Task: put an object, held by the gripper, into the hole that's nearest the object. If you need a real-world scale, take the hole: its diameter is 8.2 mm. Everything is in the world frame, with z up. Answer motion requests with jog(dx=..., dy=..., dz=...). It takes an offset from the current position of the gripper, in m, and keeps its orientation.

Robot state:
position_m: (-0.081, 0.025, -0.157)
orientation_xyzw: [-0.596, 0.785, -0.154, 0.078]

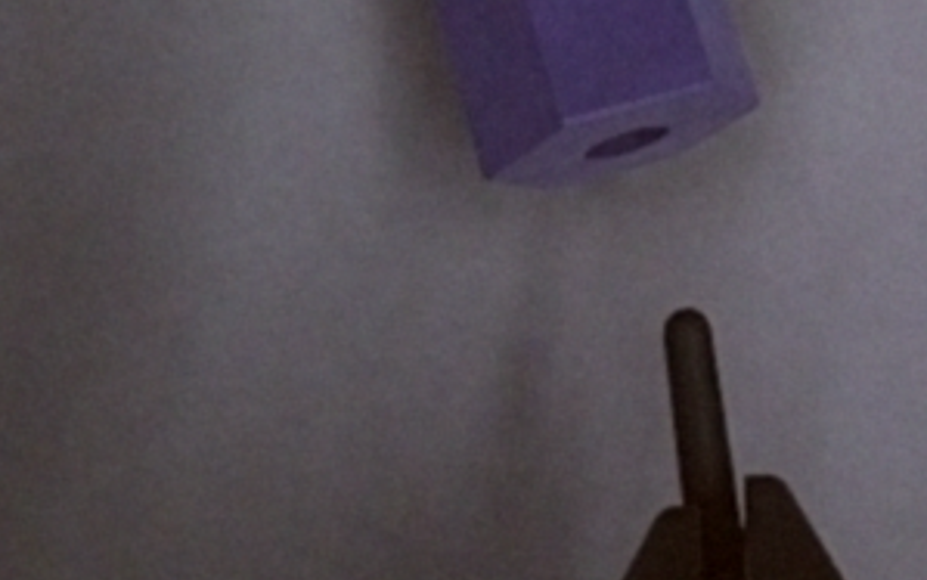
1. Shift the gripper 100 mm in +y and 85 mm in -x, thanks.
jog(dx=-0.085, dy=0.100, dz=0.000)

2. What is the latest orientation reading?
[-0.596, 0.785, -0.154, 0.078]
